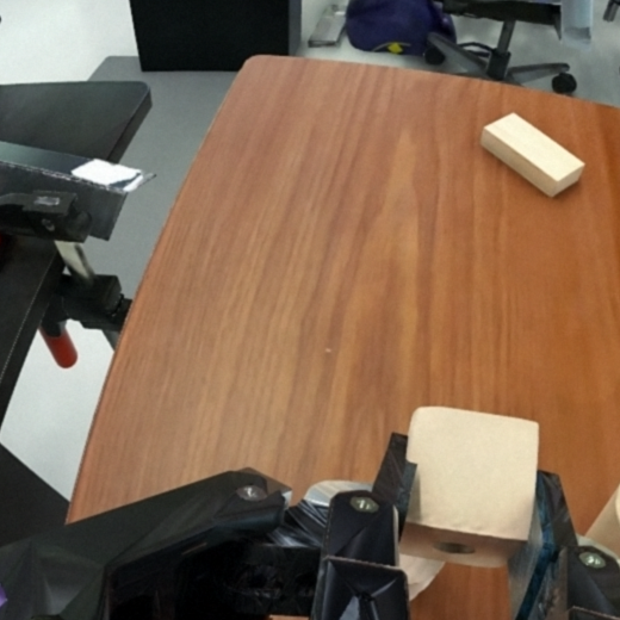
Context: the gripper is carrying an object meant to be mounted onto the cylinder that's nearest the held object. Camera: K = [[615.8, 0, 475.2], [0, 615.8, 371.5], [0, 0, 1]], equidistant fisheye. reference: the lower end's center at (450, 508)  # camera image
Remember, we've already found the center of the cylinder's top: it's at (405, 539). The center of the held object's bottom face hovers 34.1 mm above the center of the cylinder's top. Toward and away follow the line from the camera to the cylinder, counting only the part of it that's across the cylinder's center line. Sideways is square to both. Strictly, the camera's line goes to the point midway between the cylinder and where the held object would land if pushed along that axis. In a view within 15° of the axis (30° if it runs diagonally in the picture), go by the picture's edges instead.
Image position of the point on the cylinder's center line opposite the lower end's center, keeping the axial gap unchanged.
(415, 507)
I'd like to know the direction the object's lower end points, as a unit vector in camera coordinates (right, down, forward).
[-0.20, 0.49, 0.85]
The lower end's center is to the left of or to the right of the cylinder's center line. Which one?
right
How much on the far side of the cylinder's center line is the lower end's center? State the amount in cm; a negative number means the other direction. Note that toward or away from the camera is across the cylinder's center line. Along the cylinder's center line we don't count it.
0.36
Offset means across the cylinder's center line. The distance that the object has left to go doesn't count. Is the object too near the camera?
No
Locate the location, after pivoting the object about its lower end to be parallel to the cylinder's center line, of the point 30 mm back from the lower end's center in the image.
(471, 468)
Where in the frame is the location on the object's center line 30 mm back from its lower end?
(472, 468)
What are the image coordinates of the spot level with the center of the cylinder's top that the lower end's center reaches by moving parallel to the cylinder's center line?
(434, 539)
